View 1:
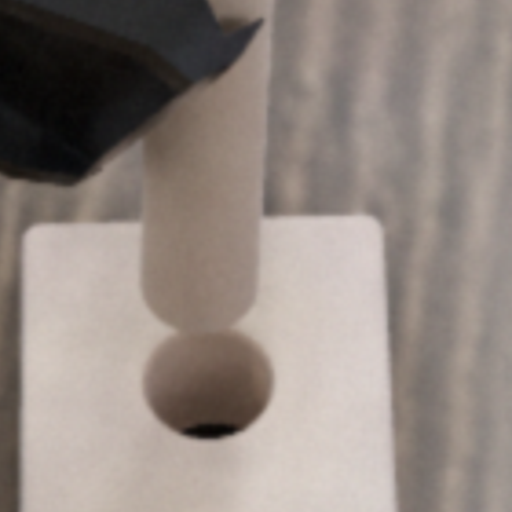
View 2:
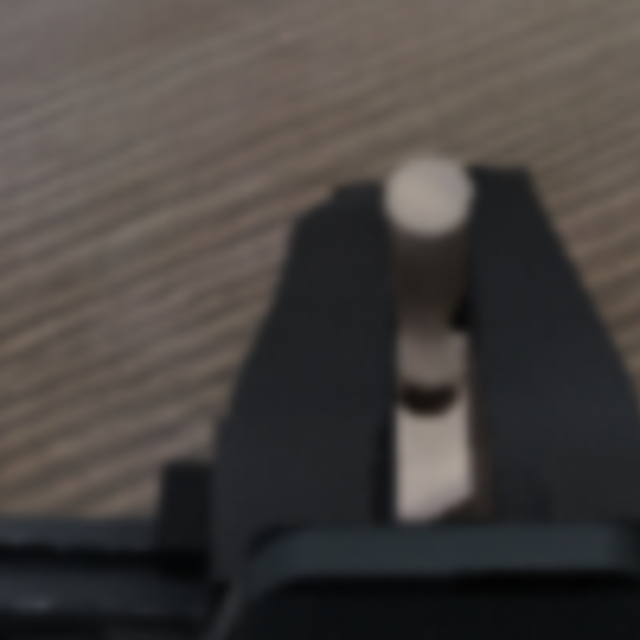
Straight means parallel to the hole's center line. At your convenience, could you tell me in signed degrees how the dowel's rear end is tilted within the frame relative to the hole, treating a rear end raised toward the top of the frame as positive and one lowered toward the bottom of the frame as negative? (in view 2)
+3°
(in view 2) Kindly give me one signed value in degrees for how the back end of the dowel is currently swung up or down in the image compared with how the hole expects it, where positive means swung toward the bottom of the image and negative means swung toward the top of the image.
-3°
